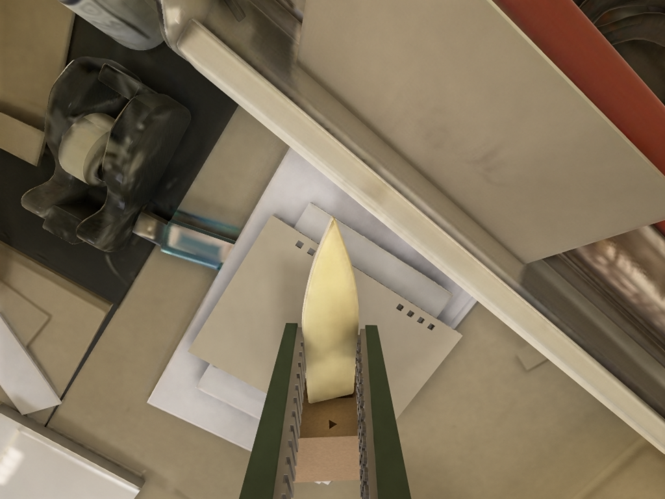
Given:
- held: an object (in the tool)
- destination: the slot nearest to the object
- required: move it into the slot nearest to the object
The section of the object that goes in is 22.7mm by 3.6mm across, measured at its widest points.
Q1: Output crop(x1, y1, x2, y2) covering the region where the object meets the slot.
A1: crop(210, 220, 420, 430)
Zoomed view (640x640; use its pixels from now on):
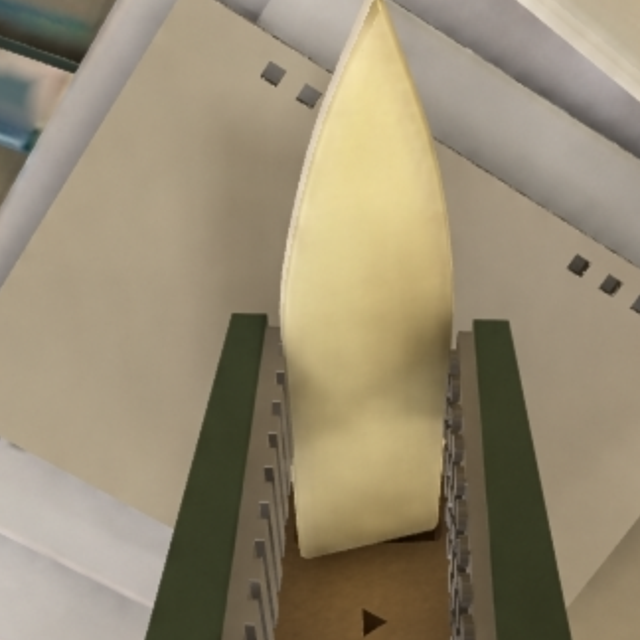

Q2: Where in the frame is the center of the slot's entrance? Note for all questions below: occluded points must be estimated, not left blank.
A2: (368, 529)

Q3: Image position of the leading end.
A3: (368, 536)

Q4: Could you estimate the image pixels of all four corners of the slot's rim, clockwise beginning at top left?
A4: (294, 518), (440, 512), (443, 541), (293, 546)

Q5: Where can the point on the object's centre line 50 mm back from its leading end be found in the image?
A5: (368, 322)

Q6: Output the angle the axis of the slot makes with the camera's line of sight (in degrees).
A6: 34°

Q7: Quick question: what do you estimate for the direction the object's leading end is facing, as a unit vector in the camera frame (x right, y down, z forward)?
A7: [0.00, 0.83, 0.56]

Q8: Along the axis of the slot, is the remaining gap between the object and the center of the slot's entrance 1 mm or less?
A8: yes

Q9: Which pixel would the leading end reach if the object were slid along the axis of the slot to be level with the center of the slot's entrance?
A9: (368, 538)

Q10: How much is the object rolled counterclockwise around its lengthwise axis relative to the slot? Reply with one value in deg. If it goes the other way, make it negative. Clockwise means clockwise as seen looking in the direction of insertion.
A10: 12

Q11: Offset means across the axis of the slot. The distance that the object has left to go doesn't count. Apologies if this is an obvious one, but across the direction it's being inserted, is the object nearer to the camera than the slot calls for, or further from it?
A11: nearer

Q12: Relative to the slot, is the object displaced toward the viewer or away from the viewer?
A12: Toward the viewer

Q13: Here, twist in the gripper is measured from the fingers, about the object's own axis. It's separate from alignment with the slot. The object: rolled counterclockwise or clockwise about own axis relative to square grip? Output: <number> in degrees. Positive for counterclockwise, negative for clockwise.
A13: 15

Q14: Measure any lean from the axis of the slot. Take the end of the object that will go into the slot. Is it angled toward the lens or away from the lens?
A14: Away from the lens

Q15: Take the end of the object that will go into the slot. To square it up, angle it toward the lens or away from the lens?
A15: Toward the lens
